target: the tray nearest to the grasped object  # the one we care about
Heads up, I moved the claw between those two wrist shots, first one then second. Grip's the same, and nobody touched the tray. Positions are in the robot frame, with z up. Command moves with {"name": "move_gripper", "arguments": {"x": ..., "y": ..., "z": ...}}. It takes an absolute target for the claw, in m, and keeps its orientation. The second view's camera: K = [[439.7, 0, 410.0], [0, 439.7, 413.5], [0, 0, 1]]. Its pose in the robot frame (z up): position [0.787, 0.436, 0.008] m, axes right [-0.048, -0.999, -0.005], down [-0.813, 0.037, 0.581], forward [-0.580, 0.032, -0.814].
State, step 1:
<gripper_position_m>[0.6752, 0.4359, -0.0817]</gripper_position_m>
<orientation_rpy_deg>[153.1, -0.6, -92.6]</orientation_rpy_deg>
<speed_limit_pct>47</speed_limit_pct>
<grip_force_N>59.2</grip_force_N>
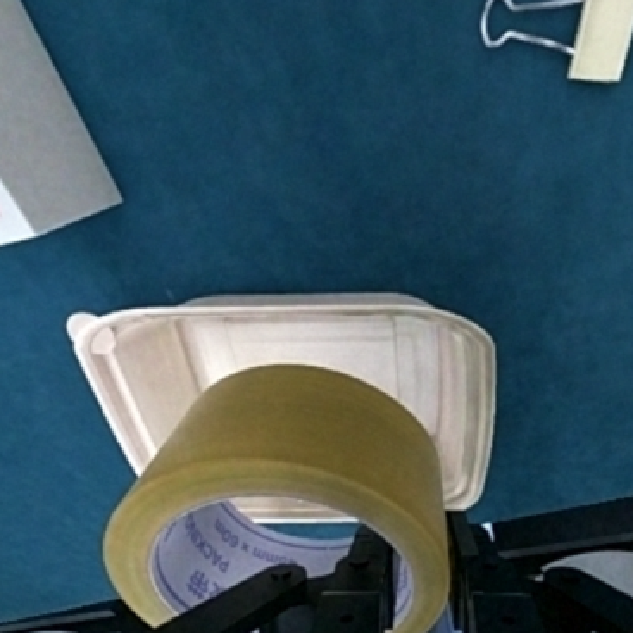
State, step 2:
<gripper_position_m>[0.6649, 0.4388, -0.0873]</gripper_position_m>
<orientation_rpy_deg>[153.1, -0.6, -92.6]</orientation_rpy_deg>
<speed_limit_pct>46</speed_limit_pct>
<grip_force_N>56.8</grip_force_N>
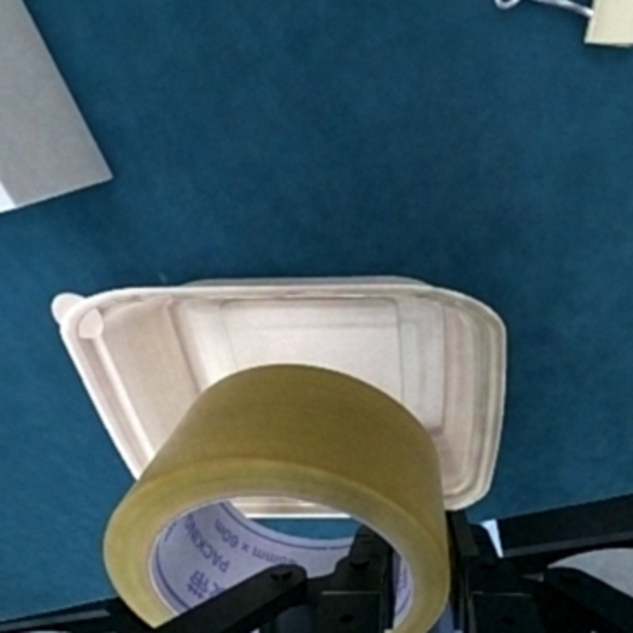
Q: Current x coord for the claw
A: 0.6649
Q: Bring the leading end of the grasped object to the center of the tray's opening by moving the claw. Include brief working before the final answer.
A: Now at [0.6649, 0.4388, -0.0873]
Move by [-0.0031, 0.0125, -0.0394]
x: 0.6649 - 0.0031 = 0.6618
y: 0.4388 + 0.0125 = 0.4513
z: -0.0873 - 0.0394 = -0.1267
Answer: {"name": "move_gripper", "arguments": {"x": 0.6618, "y": 0.4513, "z": -0.1267}}
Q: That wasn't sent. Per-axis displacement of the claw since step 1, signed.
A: [-0.0103, 0.0029, -0.0056]
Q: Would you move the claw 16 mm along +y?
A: {"name": "move_gripper", "arguments": {"x": 0.6649, "y": 0.4548, "z": -0.0873}}
